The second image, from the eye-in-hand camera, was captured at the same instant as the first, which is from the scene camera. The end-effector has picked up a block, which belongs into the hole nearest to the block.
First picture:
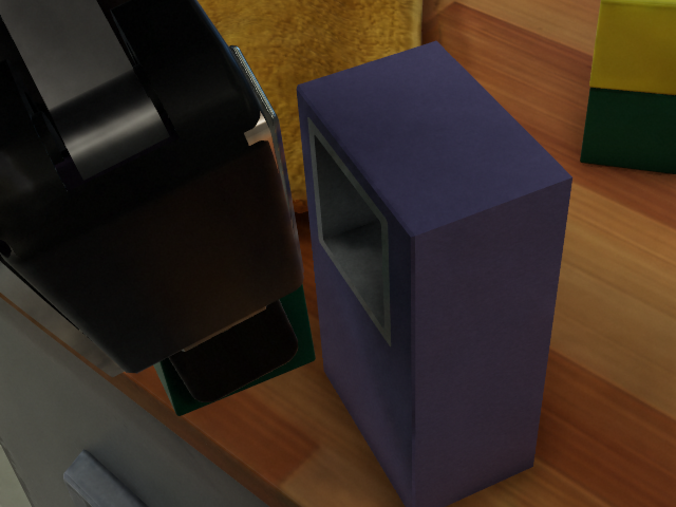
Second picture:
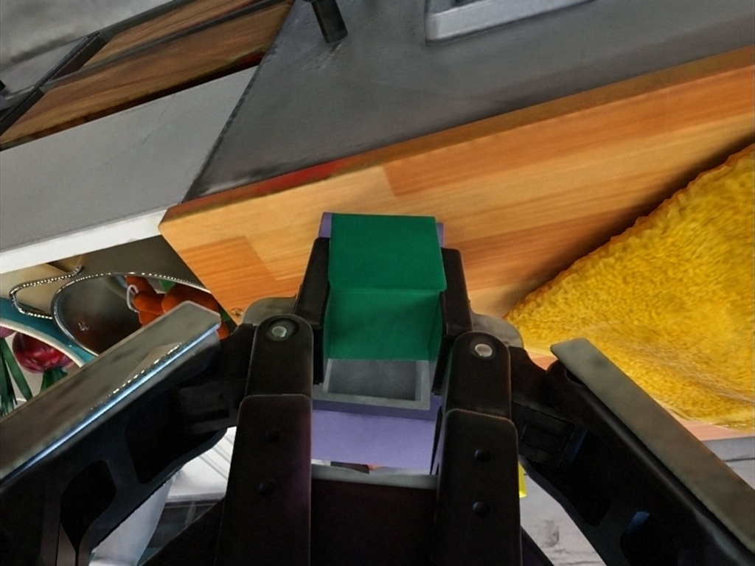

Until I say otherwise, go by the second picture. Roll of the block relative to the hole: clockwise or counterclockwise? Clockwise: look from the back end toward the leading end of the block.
Counterclockwise
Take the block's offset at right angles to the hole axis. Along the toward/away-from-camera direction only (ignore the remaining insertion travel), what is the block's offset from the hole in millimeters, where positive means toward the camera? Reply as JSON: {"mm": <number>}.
{"mm": -2}
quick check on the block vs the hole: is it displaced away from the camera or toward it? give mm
away from the camera, 2 mm
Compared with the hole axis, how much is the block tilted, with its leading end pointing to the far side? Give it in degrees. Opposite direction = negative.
-1
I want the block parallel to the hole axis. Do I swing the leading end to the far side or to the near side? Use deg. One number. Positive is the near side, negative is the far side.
-1
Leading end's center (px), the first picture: (278, 264)
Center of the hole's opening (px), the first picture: (349, 232)
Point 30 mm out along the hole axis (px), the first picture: (209, 283)
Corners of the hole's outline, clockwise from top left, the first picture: (313, 133), (381, 222), (384, 330), (323, 240)
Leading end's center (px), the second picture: (378, 320)
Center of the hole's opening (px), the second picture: (375, 356)
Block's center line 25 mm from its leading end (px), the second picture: (384, 260)
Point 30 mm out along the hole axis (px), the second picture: (381, 293)
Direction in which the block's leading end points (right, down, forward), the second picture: [-0.06, 0.70, 0.72]
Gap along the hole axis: 16 mm
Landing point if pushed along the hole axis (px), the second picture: (375, 351)
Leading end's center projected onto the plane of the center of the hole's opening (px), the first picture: (349, 238)
